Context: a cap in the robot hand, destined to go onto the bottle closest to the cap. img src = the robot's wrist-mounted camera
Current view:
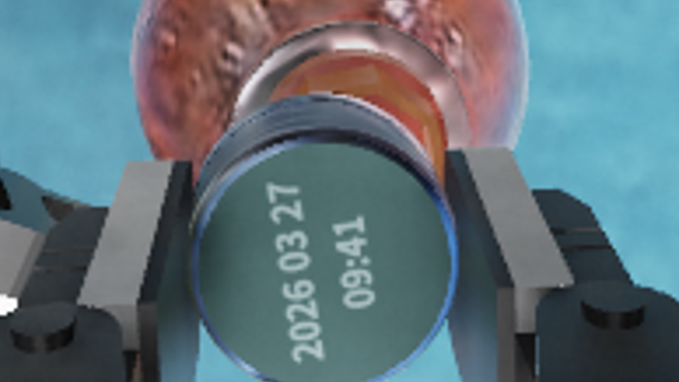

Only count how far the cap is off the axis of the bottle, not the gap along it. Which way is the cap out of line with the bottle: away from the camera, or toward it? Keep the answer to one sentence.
It is out of line toward the camera.
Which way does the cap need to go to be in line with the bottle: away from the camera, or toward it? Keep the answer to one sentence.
It needs to go away from the camera.
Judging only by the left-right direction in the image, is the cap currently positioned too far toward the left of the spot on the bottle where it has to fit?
Yes
